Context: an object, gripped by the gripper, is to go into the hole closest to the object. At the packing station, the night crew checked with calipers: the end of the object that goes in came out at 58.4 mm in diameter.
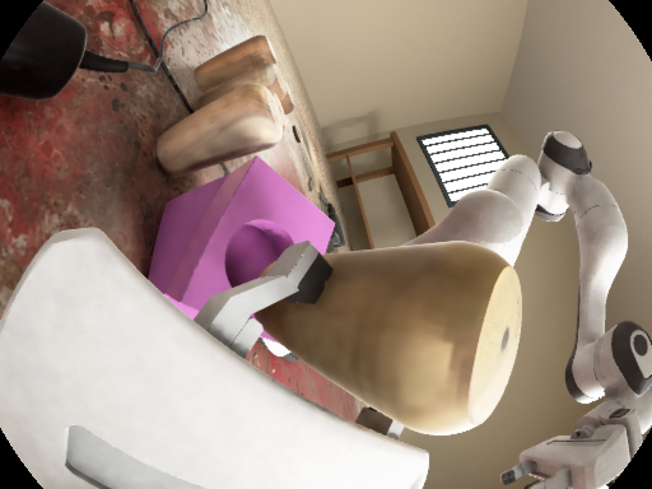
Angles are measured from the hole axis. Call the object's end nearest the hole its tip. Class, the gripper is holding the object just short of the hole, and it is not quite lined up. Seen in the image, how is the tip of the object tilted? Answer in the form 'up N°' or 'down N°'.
up 2°
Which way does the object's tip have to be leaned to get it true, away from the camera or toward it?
Toward
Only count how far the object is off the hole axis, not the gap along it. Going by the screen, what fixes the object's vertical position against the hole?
Bring it higher
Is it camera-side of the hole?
No.
